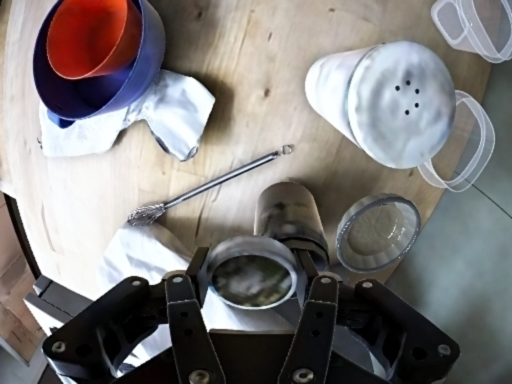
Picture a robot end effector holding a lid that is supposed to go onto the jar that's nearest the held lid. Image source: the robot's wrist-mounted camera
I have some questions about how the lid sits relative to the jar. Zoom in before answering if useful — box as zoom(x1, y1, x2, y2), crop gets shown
zoom(70, 70, 380, 380)
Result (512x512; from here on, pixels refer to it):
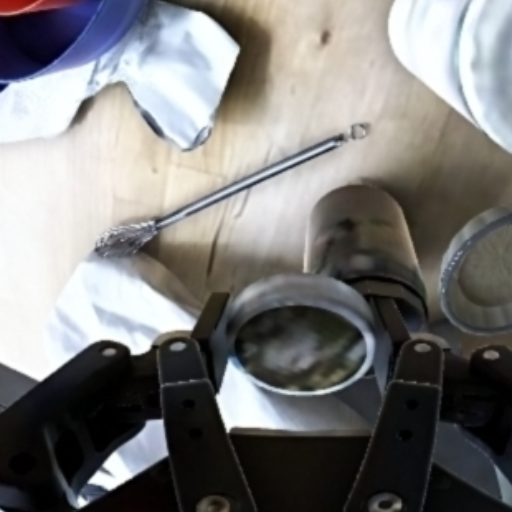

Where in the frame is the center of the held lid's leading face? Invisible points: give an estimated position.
x=301, y=329

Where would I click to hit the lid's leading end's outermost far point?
x=305, y=374

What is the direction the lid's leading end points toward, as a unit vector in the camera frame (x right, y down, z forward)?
[0.02, -0.47, 0.88]

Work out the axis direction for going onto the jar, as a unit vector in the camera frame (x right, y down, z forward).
[0.04, -0.46, 0.89]

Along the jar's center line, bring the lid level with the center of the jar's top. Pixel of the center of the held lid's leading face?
x=301, y=322

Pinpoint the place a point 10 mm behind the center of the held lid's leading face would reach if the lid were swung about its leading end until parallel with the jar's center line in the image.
x=299, y=349

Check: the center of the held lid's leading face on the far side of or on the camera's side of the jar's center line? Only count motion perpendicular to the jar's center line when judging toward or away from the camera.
camera's side

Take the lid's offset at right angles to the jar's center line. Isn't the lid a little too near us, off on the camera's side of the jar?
Yes

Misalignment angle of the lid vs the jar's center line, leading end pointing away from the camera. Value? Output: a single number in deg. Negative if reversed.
-0.6

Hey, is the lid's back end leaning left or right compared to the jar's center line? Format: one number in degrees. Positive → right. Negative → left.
+1.1

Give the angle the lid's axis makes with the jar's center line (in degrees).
1.3°

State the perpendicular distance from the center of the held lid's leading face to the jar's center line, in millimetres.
27.7 mm
